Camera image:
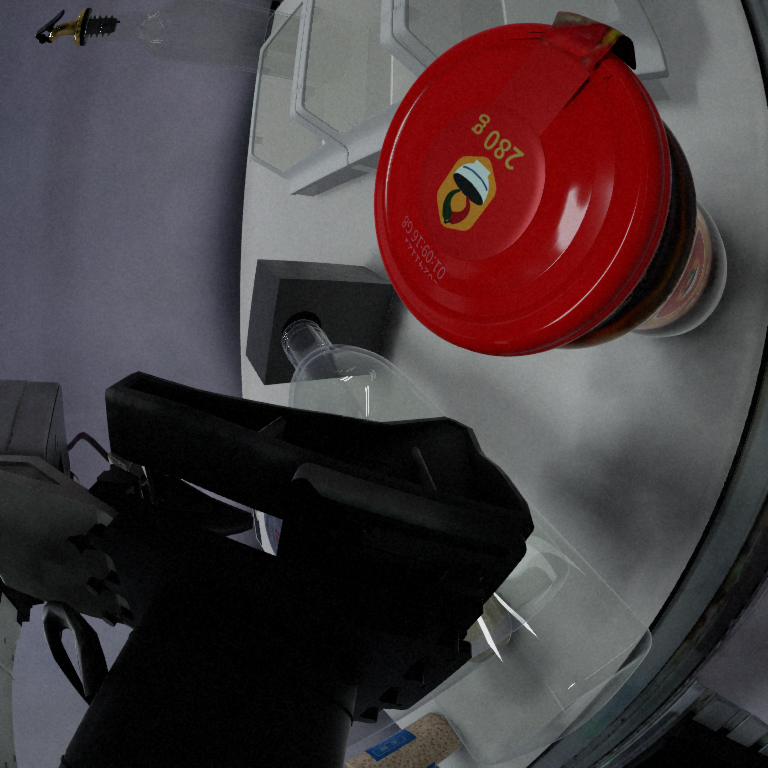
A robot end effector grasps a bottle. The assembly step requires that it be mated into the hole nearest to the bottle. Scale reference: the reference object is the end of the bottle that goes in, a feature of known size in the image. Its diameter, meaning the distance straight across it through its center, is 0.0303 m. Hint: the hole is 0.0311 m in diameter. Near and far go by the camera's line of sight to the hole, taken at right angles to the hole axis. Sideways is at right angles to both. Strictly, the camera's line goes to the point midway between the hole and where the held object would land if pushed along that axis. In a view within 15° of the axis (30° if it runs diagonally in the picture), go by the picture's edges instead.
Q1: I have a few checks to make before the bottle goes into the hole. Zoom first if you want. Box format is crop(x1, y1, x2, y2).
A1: crop(260, 270, 410, 420)
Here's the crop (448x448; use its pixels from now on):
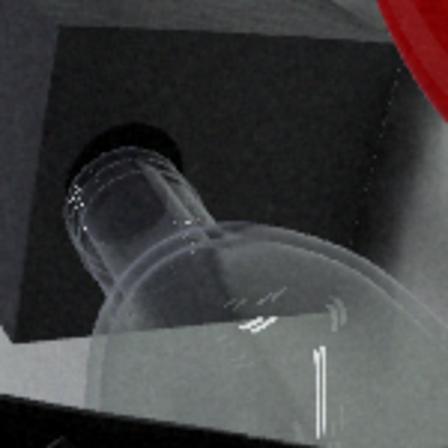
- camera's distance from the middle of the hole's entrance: 28.3 cm
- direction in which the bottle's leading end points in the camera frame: [-0.45, -0.51, 0.73]
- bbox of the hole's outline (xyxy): [66, 122, 182, 239]
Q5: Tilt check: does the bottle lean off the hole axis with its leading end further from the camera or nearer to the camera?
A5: further
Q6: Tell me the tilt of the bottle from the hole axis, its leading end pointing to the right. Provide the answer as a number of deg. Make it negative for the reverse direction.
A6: +4.2
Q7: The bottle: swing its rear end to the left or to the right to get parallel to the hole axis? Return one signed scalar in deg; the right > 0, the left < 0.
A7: +4.2
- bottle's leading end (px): (123, 202)
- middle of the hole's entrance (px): (125, 182)
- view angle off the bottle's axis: 30.1 degrees
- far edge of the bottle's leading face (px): (157, 240)
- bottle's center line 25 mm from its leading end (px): (154, 249)
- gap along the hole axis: 5.8 mm
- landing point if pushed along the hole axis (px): (113, 192)
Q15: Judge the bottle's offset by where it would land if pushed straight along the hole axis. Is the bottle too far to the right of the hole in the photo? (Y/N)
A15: N
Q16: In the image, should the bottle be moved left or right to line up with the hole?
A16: Right
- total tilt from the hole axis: 7.4 degrees
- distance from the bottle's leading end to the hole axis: 3.7 mm
